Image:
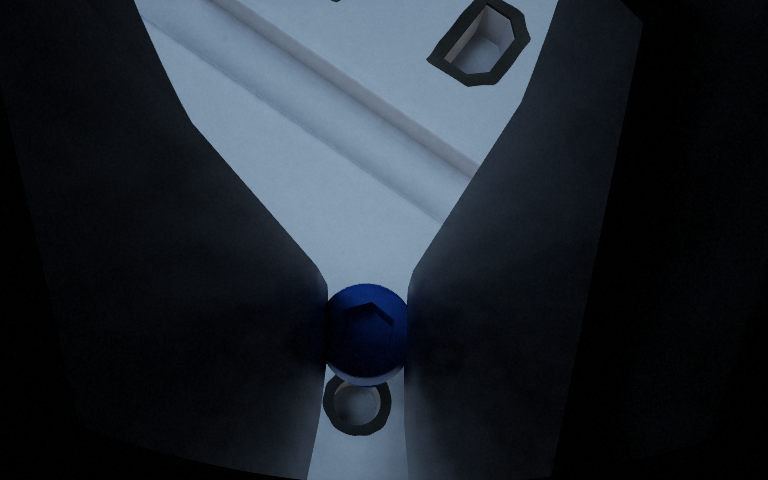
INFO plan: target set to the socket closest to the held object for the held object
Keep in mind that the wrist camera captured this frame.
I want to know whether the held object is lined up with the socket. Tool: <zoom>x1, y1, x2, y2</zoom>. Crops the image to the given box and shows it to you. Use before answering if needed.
<zoom>280, 250, 470, 440</zoom>
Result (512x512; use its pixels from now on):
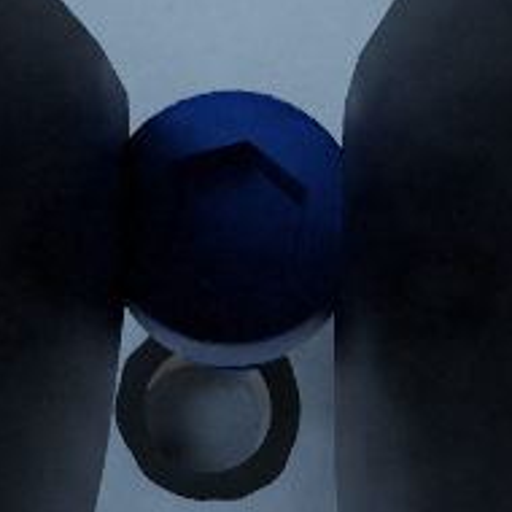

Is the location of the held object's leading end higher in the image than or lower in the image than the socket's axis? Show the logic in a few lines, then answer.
Leading end at [236, 304], socket at [208, 406]
Gap along the axis ≈ 18.5 mm
Pushed straight in, it lands at [210, 353]
Its miss has a component of 53.7 px up in the image
Scale that way ≈ 14.59 px/mm
Offset = 53.7 / 14.59 = 3.7 mm
Final answer: higher

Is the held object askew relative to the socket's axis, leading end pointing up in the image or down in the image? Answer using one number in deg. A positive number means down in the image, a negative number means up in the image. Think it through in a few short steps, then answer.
Leading end at [236, 304]
20 mm back along its center line: [233, 244]
If it were straight, that would be at [273, 234]
The difference has a component of 10.6 px down in the image
At about 18.68 px/mm, that's 10.6 / 18.68 = 0.6 mm
Its back end leans asin(0.6 / 20) = 2° that way, so its leading end points up in the image
Final answer: -2

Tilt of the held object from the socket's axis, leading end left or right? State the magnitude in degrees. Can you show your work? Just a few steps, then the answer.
Leading end at [236, 304]
20 mm back along its center line: [233, 244]
If it were straight, that would be at [273, 234]
The difference has a component of 40.4 px left
At about 18.87 px/mm, that's 40.4 / 18.87 = 2.1 mm
Its back end leans asin(2.1 / 20) = 6° that way, so its leading end points right
Final answer: right, 6°
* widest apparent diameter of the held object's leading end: 136 px
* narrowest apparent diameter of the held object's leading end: 133 px
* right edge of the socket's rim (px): [272, 407]
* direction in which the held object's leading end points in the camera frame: [-0.01, 0.30, 0.95]
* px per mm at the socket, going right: 14.5
